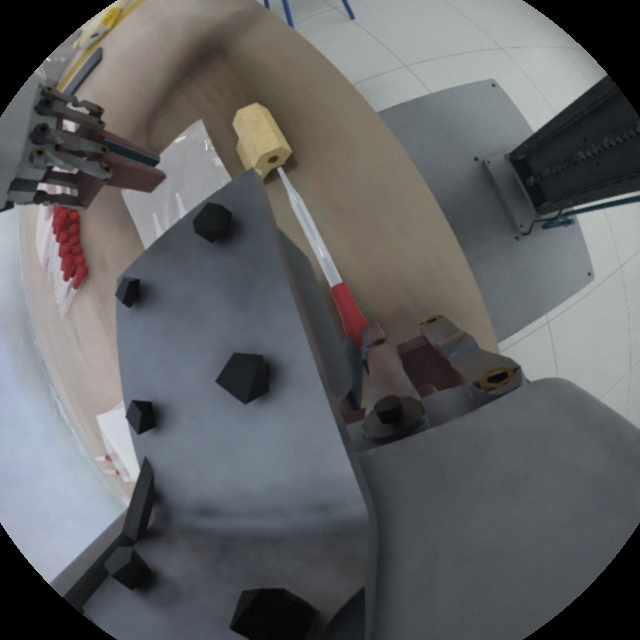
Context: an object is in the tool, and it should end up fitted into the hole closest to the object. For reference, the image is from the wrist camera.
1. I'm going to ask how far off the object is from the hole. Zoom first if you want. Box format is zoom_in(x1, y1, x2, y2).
zoom_in(220, 120, 320, 220)
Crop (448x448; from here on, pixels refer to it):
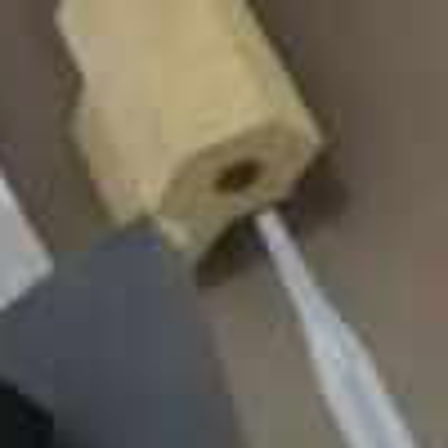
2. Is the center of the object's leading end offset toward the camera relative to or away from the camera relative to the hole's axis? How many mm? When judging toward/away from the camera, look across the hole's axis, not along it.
3 mm away
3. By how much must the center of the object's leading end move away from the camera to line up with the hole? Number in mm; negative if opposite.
-3
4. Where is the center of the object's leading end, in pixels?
x=265, y=217
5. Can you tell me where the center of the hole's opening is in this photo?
x=237, y=177
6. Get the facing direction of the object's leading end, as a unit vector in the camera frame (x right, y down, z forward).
[-0.43, -0.90, -0.11]
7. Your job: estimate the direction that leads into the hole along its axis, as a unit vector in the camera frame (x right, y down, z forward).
[-0.43, -0.90, -0.09]
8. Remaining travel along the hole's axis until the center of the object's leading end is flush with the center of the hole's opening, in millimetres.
6 mm
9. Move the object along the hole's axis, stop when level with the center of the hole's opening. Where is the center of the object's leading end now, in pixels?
x=248, y=184
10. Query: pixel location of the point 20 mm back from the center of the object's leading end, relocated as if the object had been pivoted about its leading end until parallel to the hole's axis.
x=326, y=334
